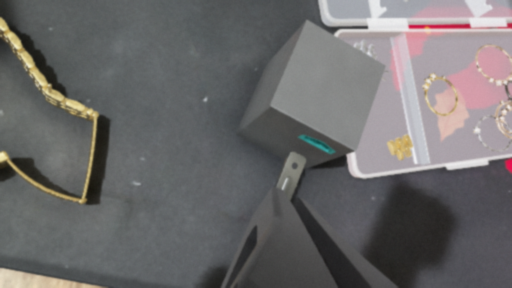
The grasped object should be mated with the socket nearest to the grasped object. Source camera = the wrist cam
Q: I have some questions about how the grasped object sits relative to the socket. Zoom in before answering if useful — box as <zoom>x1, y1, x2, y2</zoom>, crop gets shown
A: <zoom>240, 120, 350, 230</zoom>
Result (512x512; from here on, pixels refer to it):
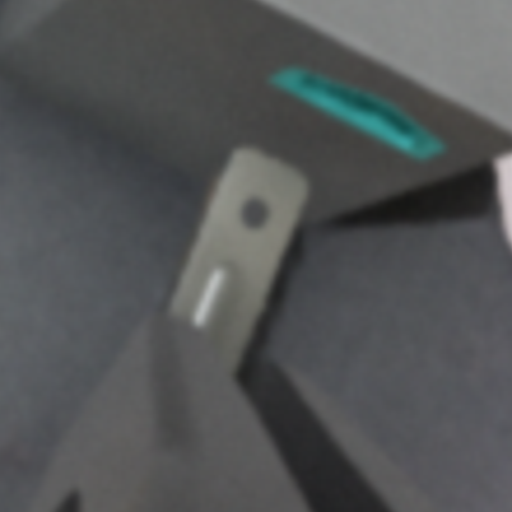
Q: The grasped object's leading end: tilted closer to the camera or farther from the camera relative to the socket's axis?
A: closer
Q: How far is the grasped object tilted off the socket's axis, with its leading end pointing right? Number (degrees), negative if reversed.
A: 1
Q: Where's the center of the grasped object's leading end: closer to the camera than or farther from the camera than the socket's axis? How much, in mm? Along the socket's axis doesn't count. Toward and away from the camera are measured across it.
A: closer, 0.3 mm
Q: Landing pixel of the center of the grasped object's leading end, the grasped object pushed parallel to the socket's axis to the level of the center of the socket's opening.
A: (301, 86)
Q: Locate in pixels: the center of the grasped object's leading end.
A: (272, 159)
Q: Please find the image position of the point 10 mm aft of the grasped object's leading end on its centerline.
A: (220, 288)
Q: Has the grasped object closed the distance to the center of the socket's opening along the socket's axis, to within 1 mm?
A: no
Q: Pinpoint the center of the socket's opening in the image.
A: (364, 111)
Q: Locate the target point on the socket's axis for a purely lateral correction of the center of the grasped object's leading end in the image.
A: (336, 184)
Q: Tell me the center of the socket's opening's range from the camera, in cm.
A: 14.7 cm
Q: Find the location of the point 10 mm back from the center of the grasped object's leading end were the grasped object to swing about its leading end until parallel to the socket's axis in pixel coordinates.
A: (222, 285)
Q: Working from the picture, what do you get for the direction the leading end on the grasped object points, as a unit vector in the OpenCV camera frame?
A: [0.38, -0.91, 0.18]
